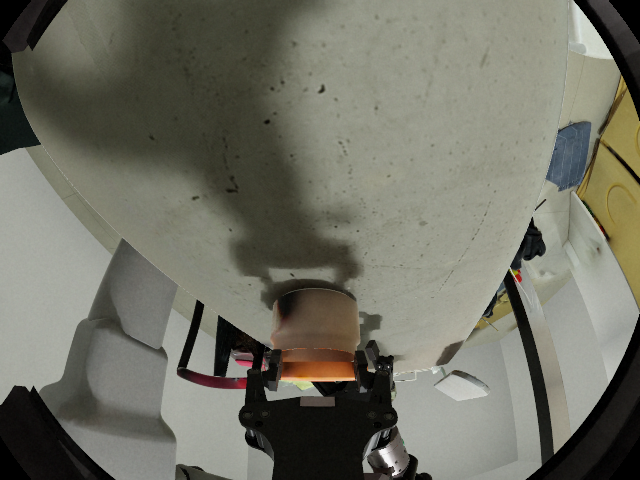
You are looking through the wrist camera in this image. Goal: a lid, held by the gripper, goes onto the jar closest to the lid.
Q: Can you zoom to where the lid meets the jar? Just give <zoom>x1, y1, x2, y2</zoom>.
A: <zoom>230, 290, 420, 480</zoom>
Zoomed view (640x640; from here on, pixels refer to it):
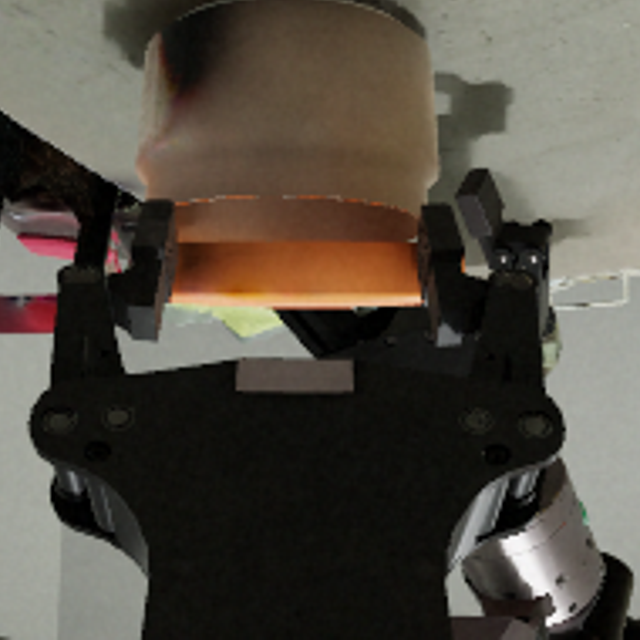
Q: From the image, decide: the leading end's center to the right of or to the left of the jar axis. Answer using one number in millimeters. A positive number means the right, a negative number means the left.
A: 4.0
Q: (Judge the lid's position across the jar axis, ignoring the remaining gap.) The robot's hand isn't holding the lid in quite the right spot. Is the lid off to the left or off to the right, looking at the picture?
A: It's off to the right.
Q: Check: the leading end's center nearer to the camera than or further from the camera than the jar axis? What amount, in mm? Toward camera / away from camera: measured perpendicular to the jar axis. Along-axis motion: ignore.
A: Unclear from this view: probably between 22.0 mm nearer and 3.0 mm nearer. I'd look again from closer, or from another side.
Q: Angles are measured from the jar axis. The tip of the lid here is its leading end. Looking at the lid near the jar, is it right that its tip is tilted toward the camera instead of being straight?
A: Yes
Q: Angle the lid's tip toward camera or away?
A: away
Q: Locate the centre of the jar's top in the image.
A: (286, 231)
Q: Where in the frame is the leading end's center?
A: (300, 255)
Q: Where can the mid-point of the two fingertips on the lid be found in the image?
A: (297, 240)
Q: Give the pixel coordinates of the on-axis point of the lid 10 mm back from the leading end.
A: (299, 290)
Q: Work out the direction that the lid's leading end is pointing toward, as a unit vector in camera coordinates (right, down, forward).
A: [0.00, -0.84, 0.54]
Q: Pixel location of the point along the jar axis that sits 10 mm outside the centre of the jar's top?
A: (285, 263)
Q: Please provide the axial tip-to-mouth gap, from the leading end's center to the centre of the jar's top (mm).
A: 10.2
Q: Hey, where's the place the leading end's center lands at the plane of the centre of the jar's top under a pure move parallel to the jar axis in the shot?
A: (300, 221)
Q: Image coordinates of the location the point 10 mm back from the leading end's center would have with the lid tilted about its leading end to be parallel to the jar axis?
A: (299, 290)
